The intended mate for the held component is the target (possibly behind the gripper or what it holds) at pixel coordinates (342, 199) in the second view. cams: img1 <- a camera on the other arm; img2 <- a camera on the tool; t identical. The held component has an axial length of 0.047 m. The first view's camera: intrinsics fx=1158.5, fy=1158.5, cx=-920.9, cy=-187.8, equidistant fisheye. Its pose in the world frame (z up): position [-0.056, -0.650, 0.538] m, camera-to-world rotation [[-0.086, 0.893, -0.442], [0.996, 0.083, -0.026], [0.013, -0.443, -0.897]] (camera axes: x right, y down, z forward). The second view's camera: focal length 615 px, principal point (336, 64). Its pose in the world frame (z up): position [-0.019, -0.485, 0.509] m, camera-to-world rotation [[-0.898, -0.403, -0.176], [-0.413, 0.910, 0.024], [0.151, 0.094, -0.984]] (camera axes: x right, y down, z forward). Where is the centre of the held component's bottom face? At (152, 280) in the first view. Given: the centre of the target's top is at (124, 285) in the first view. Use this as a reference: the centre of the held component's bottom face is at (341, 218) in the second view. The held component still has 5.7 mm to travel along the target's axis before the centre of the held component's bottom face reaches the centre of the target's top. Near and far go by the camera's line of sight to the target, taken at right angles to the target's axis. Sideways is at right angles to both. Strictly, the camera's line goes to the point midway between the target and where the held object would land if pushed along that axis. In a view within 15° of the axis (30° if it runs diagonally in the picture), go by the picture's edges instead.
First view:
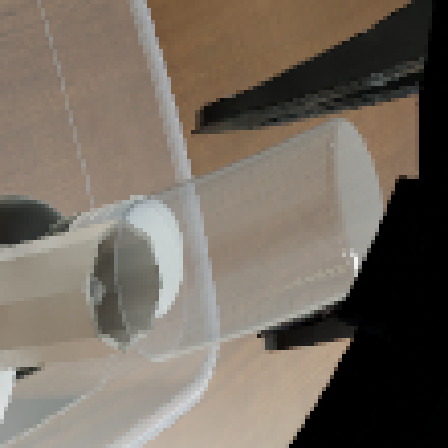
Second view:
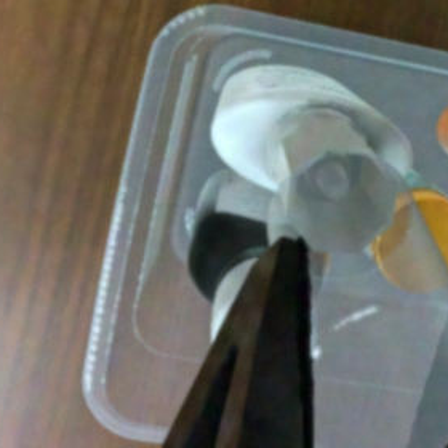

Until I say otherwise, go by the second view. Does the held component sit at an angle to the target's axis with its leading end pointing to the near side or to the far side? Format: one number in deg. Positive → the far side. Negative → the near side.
-11
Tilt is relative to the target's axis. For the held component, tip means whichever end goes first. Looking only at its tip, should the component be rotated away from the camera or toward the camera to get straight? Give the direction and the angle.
Away from the camera, 11°
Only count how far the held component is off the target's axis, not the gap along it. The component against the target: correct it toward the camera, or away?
toward the camera
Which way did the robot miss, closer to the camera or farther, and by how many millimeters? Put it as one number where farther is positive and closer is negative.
+1.4 mm
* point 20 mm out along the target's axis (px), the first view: (201, 268)
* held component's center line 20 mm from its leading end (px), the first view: (239, 249)
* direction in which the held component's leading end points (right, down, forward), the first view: [-0.21, 0.50, 0.84]
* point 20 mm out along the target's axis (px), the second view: (359, 232)
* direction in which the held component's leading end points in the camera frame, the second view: [-0.15, -0.30, 0.94]
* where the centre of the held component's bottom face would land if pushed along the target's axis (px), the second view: (337, 209)
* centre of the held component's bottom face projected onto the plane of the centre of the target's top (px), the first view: (131, 285)
